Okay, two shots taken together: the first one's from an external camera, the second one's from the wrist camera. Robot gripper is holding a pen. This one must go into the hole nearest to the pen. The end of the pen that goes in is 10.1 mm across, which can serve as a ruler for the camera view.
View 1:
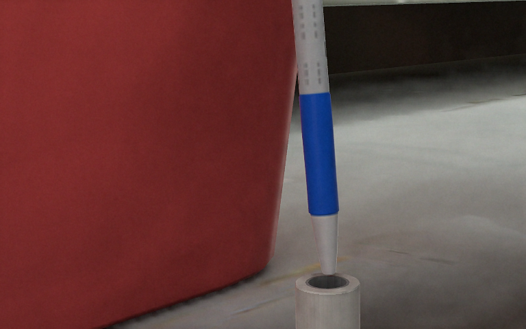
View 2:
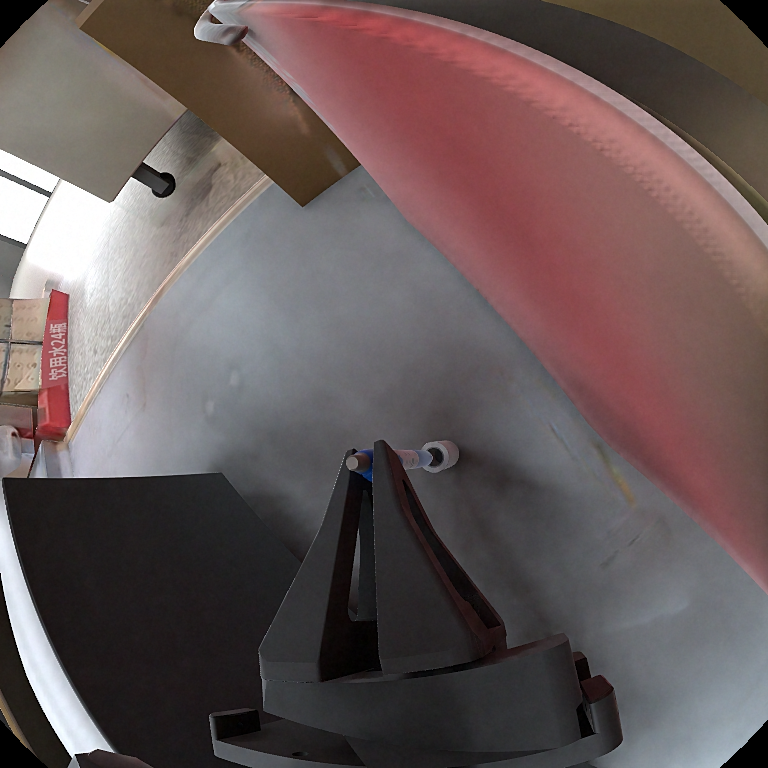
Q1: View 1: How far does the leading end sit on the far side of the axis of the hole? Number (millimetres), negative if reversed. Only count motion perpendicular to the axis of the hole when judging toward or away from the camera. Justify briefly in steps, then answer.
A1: View 1: leading end at [329, 274], hole at [327, 282]
View 2: leading end at [429, 457], hole at [433, 457]
Let g be the gap along the axis, d the offset away from view 1's camera, and s the offset to the right in view 1
s ≈ 0.7 mm
In view 1 it looks 2.5 mm out along the axis: 0.95 g + 0.31 d = 2.5
In view 2 it looks 2.7 mm out along the axis: 0.25 g - 0.86 d + 0.45 s = 2.7
Solving: g = 3.2 mm, d = -1.8 mm
So: -1.8
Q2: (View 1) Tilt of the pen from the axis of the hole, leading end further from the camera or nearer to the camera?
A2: Nearer
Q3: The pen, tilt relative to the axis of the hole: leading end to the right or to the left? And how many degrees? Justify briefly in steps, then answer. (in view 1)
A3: Leading end at [329, 274]
50 mm back along its center line: [317, 124]
If it were straight, that would be at [327, 125]
The difference has a component of 10.4 px to the left
At about 3.09 px/mm, that's 10.4 / 3.09 = 3.4 mm
Its back end leans asin(3.4 / 50) = 4° that way, so its leading end points to the right
So: 4° right
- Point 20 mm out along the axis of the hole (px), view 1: [326, 224]
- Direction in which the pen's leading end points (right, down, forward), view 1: [0.09, 0.99, 0.11]
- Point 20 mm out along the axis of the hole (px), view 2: [426, 459]
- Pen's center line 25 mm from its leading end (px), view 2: [422, 458]
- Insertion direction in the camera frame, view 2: [0.38, 0.13, 0.92]
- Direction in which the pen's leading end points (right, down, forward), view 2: [0.30, 0.19, 0.94]
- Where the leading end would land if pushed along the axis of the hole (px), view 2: [431, 457]
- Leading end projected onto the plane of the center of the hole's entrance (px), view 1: [329, 284]
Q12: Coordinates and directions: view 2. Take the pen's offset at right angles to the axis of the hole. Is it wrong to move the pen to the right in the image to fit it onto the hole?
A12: No
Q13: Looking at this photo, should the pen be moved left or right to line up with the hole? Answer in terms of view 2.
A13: It should be moved right.
